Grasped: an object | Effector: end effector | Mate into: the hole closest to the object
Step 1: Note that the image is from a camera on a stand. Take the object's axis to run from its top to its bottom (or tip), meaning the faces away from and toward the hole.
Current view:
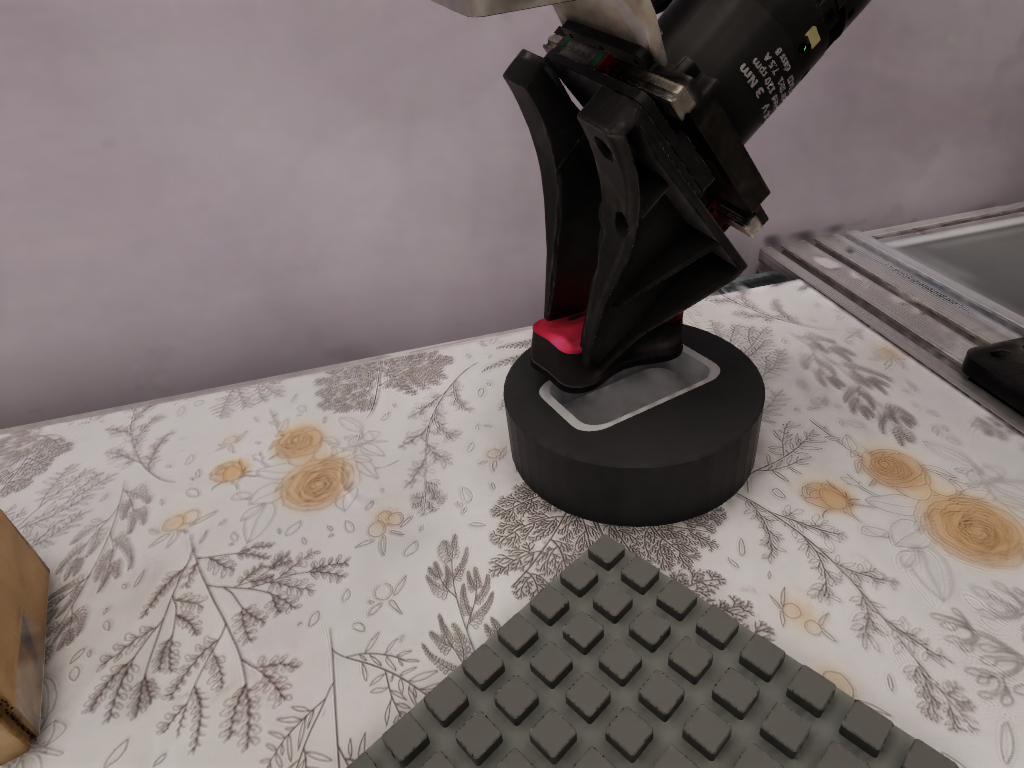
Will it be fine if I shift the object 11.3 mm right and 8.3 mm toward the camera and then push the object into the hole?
No. Tilt the object's top 5° left, pivoting on its bottom. Twist it 3° clockwise, as seen from its top. Then make that move, and guide it straight in.
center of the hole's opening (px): (629, 379)
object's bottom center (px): (606, 356)
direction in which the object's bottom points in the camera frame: [0.01, 0.83, 0.56]
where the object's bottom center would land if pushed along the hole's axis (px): (606, 370)
